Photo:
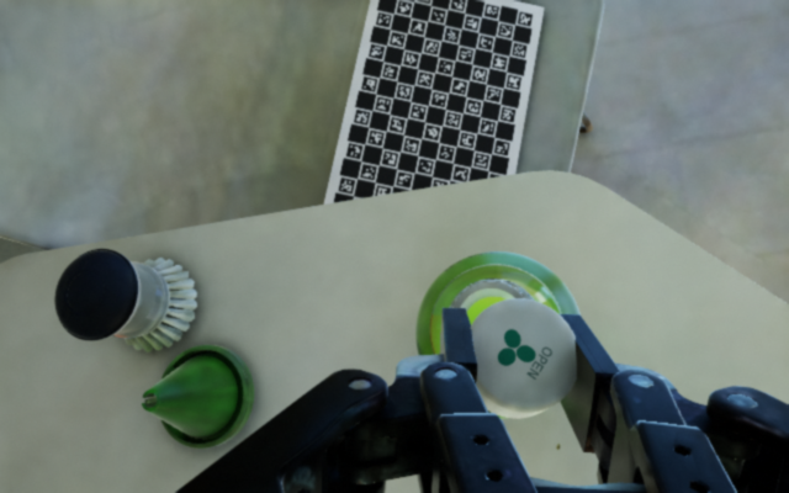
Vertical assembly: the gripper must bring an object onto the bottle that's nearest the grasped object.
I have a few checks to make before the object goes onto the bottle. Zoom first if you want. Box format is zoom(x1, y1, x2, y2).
zoom(390, 240, 640, 490)
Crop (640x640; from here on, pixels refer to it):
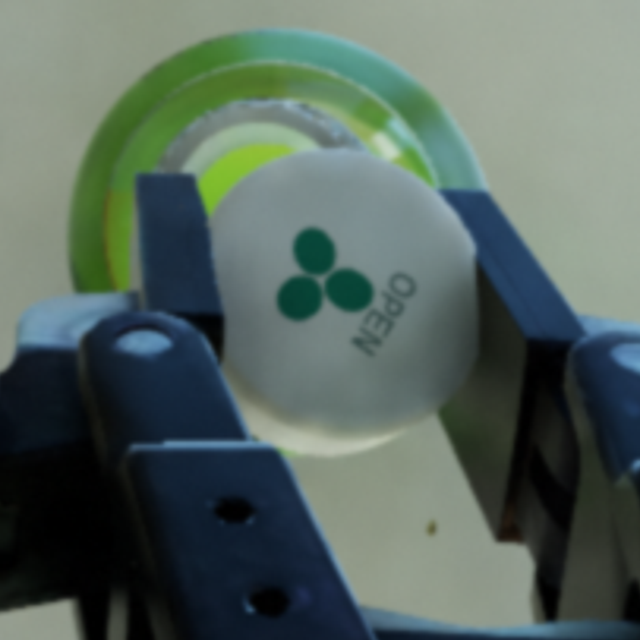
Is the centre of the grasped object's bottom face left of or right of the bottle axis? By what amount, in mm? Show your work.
Lower end at (312, 317), bottle at (259, 207)
Gap along the axis ≈ 7.1 mm
Pushed straight on, it lands at (312, 317)
Its miss has a component of 48.5 px right
Scale that way ≈ 8.63 px/mm
Offset = 48.5 / 8.63 = 5.6 mm
=> 5.6 mm right
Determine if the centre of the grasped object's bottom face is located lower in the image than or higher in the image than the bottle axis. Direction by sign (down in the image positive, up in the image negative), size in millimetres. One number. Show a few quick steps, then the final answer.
Lower end at (312, 317), bottle at (259, 207)
Gap along the axis ≈ 7.1 mm
Pushed straight on, it lands at (312, 317)
Its miss has a component of 110.6 px down in the image
Scale that way ≈ 8.61 px/mm
Offset = 110.6 / 8.61 = 12.8 mm
=> 12.8
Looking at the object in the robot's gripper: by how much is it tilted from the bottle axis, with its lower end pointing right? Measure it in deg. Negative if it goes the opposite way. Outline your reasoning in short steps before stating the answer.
Lower end at (312, 317)
10 mm back along its center line: (328, 300)
If it were straight, that would be at (311, 316)
The difference has a component of 17.6 px right
At about 9.69 px/mm, that's 17.6 / 9.69 = 1.8 mm
Its tail end leans asin(1.8 / 10) = 10° that way, so its lower end points left
=> -10
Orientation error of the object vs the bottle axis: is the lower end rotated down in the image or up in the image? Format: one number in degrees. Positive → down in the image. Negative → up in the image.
10
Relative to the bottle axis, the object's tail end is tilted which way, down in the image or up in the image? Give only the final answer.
Up
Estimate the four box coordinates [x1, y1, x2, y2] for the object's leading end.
[177, 187, 447, 456]
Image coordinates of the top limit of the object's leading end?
(302, 187)
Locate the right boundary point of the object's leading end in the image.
(447, 321)
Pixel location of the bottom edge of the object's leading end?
(322, 457)
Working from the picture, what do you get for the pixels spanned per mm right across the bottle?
8.5
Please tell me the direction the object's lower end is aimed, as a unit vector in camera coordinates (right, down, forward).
[0.02, 0.37, 0.93]
